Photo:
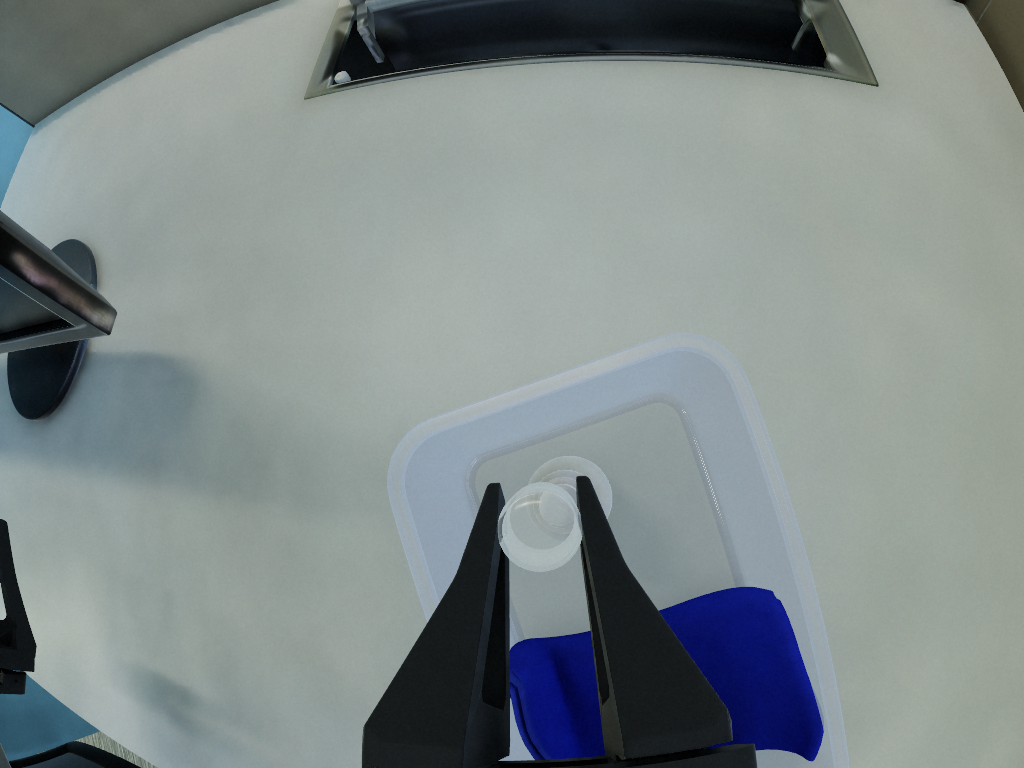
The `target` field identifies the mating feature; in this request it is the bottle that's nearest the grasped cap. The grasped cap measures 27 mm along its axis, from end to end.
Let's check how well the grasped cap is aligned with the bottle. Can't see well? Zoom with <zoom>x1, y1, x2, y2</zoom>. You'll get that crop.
<zoom>500, 450, 640, 590</zoom>
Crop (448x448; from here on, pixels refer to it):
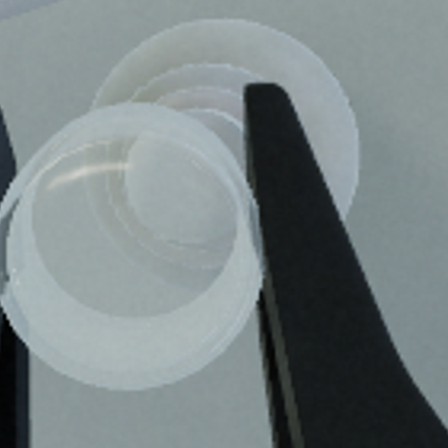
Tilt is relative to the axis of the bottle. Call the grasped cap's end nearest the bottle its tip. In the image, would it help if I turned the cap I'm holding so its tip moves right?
Yes
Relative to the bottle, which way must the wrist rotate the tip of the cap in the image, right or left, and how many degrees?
Right, 5.2 degrees
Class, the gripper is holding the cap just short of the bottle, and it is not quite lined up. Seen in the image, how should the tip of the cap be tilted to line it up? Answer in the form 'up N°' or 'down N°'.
down 2.7°
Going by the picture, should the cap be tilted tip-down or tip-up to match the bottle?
tip-down
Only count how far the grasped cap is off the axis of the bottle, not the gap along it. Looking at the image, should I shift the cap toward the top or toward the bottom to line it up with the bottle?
Shift it toward the top of the image.
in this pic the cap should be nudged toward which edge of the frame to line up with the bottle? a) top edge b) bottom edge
a
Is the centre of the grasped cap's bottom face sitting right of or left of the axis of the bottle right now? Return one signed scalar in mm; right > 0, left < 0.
-4
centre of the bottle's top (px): [191, 176]
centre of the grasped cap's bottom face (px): [135, 217]
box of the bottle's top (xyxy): [123, 109, 259, 244]
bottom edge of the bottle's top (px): [191, 244]
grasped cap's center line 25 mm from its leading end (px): [127, 256]
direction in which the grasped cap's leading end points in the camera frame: [0.08, 0.14, 0.99]
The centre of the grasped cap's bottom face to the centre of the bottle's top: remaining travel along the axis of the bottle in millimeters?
Can't tell exactly from nearly end-on: about 3 to 20 mm. A side view would help.
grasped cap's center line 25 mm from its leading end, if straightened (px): [99, 241]
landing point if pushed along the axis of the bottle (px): [149, 207]
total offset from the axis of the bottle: 5 mm
